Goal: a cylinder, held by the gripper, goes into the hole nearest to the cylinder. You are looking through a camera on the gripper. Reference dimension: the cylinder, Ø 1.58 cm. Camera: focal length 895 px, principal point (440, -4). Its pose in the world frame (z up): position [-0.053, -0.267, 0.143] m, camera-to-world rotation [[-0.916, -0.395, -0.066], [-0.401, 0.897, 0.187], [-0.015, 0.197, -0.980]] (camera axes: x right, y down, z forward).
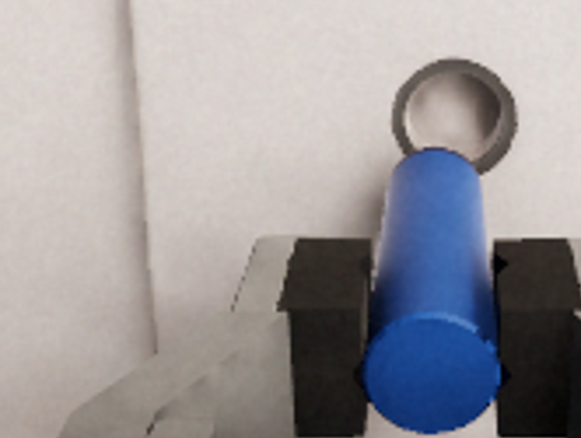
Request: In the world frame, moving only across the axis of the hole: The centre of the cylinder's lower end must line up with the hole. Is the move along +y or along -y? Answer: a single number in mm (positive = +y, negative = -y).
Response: -10.1

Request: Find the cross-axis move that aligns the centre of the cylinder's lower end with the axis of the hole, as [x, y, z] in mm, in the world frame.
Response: [1.0, -10.1, 0.0]

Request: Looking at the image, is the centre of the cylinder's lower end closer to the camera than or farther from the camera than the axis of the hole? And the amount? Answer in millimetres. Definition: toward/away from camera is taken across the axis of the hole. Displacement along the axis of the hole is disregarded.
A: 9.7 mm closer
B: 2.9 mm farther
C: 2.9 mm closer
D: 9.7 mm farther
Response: D

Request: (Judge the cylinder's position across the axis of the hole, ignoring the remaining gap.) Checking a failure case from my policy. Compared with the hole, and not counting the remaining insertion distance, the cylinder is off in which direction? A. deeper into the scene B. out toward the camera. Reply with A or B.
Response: A

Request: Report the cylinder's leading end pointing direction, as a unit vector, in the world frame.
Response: [0.02, -0.02, -1.00]
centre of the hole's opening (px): (453, 119)
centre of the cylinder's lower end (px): (434, 189)
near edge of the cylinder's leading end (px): (435, 145)
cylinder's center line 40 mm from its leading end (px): (432, 329)
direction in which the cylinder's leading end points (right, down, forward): [0.00, -0.22, 0.98]
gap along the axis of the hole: 7.7 mm
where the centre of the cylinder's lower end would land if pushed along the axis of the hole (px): (435, 171)
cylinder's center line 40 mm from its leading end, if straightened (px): (427, 322)
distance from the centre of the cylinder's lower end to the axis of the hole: 10.1 mm
